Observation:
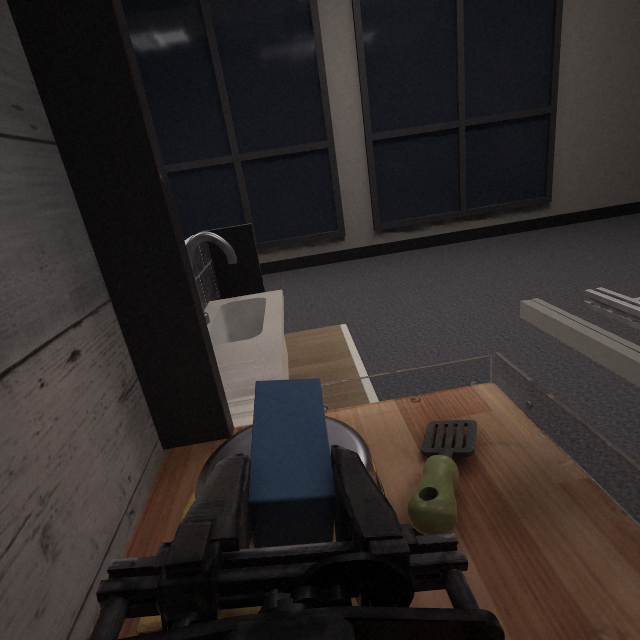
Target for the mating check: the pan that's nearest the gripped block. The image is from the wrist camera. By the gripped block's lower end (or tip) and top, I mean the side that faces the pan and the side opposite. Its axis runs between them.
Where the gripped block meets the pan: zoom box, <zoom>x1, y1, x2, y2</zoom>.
<zoom>150, 280, 510, 640</zoom>
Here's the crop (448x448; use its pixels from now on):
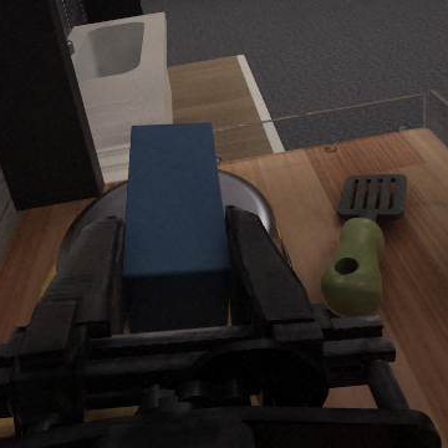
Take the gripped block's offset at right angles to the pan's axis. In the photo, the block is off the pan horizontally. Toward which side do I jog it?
The left side
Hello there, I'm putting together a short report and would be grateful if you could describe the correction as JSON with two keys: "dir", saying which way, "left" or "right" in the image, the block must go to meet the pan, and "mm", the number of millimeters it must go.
{"dir": "left", "mm": 3}
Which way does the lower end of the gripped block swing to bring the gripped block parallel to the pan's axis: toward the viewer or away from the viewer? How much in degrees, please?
toward, 14°
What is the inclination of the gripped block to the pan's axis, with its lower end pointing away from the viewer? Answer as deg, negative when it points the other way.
14
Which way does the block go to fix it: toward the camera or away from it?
Away from the camera, 26 mm.
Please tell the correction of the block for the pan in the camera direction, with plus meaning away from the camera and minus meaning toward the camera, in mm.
+26 mm
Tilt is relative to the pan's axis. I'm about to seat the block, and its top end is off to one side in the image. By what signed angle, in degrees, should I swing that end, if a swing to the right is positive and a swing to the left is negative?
-6°
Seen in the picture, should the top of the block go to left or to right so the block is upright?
left
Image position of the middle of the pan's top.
[164, 224]
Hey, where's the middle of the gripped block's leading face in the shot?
[175, 243]
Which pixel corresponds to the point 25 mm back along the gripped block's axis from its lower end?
[174, 195]
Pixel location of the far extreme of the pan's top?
[153, 168]
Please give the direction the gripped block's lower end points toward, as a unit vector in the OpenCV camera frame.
[-0.02, 0.84, 0.54]
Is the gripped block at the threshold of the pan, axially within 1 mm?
no
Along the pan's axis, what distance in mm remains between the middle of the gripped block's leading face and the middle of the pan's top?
12 mm
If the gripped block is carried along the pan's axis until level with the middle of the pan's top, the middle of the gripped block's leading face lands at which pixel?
[181, 269]
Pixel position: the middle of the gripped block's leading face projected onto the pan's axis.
[159, 201]
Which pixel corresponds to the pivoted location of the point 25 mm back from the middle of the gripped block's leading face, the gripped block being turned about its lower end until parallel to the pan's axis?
[163, 185]
